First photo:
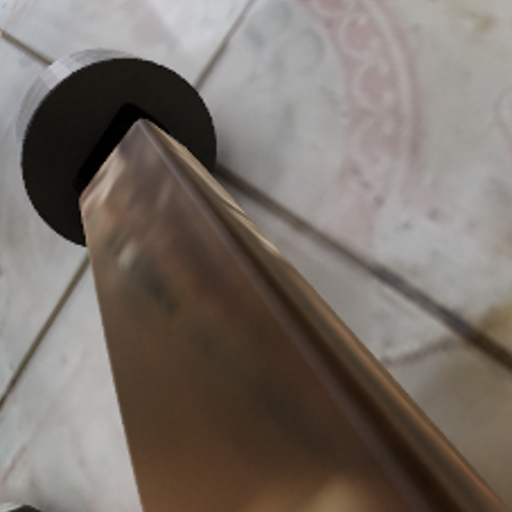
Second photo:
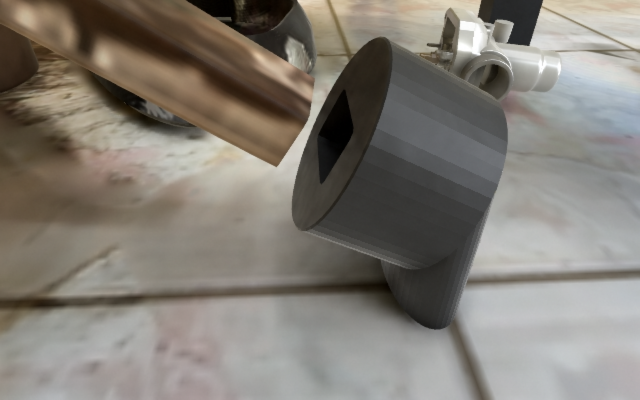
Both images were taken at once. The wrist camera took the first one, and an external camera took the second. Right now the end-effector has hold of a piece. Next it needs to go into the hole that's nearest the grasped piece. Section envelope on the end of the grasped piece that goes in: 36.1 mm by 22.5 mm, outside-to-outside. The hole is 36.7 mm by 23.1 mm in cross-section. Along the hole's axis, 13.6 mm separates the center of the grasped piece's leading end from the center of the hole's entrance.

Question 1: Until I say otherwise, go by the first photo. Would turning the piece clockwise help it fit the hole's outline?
No.

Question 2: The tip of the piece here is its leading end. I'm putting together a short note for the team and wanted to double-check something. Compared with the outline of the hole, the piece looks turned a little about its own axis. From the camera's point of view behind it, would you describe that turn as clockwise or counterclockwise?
Clockwise

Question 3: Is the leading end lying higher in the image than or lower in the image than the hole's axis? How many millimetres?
lower, 2 mm

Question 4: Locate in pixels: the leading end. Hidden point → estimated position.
(134, 177)

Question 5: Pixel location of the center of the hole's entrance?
(123, 159)

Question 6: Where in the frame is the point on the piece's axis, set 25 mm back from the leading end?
(146, 204)

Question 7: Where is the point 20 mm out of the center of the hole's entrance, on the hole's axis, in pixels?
(138, 177)

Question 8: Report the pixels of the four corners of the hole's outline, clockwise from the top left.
(125, 99), (177, 133), (121, 216), (68, 187)

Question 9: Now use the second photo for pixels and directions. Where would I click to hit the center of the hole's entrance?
(333, 134)

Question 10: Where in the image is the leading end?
(296, 120)

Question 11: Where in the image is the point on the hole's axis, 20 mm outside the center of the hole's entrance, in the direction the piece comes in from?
(281, 111)

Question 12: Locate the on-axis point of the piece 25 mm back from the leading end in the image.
(231, 82)

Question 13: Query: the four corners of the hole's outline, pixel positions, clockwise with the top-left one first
(344, 86), (354, 132), (320, 188), (316, 135)

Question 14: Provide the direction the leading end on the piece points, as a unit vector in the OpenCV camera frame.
[0.85, 0.44, 0.29]

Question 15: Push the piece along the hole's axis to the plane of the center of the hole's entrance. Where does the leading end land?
(330, 135)

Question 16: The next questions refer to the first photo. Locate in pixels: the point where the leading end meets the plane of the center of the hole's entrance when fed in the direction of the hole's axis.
(124, 165)
